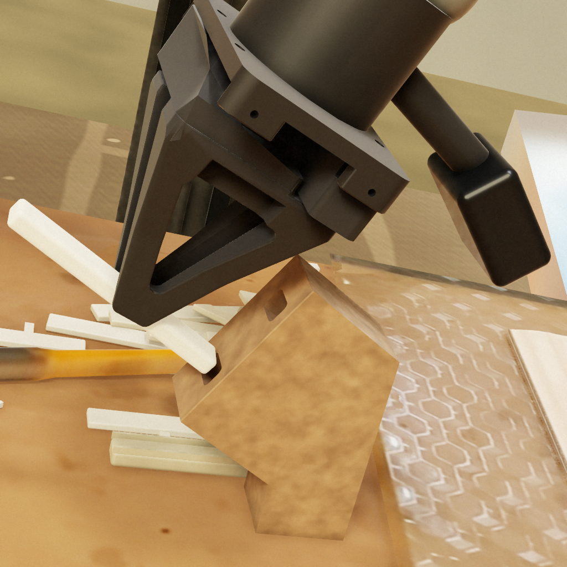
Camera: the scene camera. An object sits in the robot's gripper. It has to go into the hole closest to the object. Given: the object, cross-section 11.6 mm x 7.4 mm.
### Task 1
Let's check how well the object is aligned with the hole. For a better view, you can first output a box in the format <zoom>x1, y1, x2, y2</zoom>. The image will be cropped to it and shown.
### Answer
<zoom>130, 300, 230, 400</zoom>
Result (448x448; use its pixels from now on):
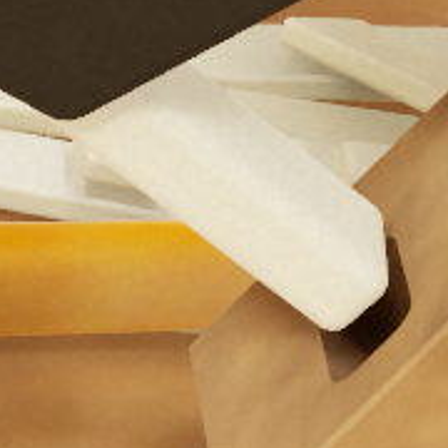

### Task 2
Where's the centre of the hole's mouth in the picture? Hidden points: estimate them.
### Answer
x=363, y=308

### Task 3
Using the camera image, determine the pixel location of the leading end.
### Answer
x=362, y=277

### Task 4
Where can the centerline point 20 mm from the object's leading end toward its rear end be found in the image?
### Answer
x=183, y=140

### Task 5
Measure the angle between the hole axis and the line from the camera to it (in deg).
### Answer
64°

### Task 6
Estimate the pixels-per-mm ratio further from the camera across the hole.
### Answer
5.3

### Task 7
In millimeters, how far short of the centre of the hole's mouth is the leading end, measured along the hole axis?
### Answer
1.4 mm

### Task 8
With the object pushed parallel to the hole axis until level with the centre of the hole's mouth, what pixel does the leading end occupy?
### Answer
x=374, y=286

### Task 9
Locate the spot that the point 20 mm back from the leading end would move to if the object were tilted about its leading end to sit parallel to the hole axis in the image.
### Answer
x=182, y=141

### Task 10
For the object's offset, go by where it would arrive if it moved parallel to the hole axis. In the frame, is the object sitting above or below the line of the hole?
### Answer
Above

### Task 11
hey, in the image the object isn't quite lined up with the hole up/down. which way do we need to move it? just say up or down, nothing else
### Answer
down

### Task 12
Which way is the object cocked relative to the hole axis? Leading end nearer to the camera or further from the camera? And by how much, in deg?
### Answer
Further, 1°

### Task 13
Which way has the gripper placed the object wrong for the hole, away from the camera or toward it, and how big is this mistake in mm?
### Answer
Away from the camera, 0.8 mm.

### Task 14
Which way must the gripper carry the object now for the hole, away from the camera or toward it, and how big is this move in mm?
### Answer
Toward the camera, 0.8 mm.

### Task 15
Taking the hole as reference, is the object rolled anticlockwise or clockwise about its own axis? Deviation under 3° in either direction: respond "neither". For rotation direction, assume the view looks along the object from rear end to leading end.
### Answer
Clockwise

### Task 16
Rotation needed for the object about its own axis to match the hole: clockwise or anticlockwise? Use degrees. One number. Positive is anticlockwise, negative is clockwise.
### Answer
6
